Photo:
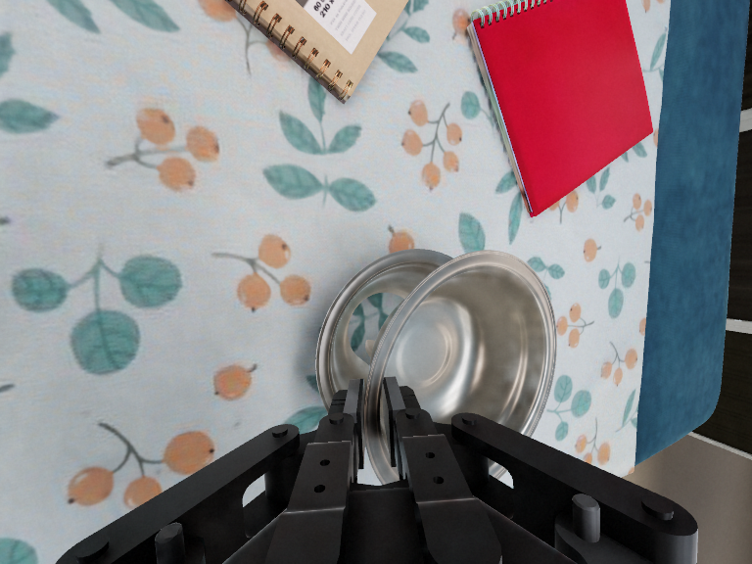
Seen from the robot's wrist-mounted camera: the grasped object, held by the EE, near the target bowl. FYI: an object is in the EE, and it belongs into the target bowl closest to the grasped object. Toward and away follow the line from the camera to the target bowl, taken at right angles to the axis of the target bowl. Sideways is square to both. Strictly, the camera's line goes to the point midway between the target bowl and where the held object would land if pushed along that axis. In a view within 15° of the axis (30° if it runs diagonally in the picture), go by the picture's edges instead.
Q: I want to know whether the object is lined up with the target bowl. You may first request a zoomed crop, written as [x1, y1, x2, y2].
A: [230, 160, 600, 530]
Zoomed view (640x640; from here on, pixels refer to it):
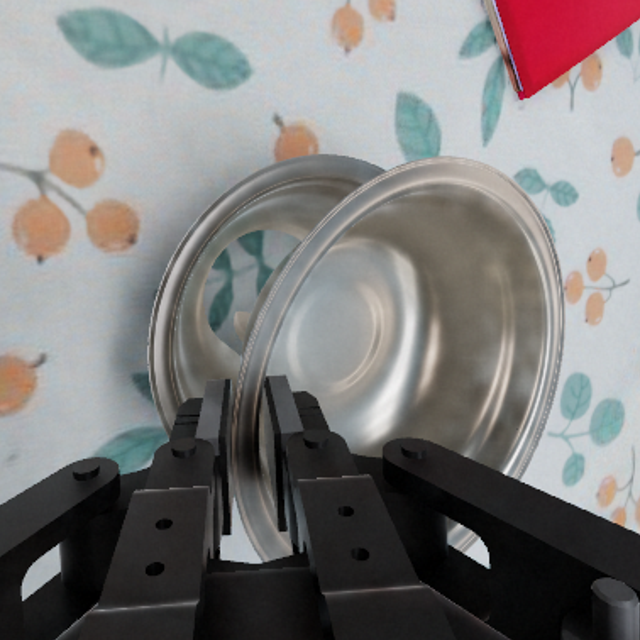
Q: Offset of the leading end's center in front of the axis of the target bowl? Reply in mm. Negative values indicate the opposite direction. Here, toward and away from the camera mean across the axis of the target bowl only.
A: -0.4
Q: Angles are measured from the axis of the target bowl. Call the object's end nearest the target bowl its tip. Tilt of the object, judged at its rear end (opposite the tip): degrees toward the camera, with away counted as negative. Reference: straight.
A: -6°
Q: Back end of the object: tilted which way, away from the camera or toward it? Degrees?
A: Away from the camera, 6°
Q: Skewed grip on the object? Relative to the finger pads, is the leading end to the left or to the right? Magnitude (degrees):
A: Left, 28°
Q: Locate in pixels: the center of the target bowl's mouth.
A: [322, 331]
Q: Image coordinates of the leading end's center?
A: [335, 335]
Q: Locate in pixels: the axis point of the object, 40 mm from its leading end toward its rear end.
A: [419, 378]
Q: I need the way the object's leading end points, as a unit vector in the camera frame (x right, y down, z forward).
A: [-0.50, -0.12, 0.86]
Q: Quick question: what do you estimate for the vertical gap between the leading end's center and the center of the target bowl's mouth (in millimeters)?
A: 8.0 mm
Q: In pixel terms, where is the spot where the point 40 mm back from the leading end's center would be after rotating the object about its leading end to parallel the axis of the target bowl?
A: [410, 374]
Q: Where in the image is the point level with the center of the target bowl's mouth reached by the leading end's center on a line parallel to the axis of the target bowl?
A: [324, 329]
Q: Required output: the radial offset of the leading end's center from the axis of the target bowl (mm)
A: 1.0 mm
